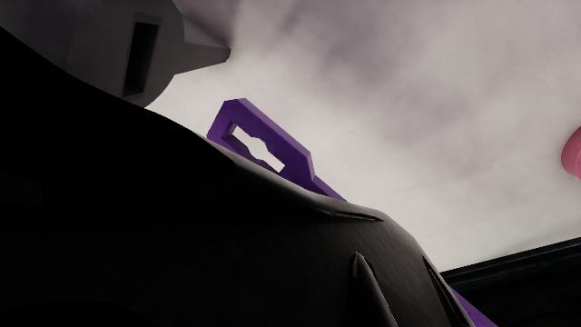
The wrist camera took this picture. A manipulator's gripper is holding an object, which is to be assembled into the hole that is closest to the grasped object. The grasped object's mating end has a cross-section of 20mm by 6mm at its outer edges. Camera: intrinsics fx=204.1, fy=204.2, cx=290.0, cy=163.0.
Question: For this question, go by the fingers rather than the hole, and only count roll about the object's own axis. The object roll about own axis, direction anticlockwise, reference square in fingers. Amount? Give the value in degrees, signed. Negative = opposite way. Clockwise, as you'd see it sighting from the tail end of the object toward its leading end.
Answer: -0.8

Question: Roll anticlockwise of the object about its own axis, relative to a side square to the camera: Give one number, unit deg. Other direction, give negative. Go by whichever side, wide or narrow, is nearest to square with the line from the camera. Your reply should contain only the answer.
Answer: 29.1

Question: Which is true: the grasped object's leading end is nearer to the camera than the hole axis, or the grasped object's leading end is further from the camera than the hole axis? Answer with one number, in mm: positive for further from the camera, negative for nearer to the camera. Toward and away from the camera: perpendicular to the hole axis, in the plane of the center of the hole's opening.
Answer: 3.9

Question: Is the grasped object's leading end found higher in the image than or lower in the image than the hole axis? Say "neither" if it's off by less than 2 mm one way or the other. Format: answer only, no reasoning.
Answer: neither

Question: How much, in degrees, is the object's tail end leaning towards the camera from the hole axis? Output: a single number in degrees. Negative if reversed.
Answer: 8.7

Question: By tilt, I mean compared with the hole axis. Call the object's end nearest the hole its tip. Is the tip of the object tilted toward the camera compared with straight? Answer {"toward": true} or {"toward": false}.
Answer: {"toward": false}

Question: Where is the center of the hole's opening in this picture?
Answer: [139, 62]

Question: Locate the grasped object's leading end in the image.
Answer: [219, 117]

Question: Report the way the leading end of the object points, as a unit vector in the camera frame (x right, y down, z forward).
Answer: [-0.77, -0.64, -0.01]

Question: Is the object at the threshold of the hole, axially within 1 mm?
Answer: no

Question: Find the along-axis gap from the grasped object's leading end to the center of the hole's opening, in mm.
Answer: 25.7 mm

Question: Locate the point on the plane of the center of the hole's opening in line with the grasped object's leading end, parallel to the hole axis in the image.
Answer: [146, 69]

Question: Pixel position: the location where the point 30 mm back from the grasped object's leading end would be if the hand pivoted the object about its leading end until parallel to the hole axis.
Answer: [294, 167]
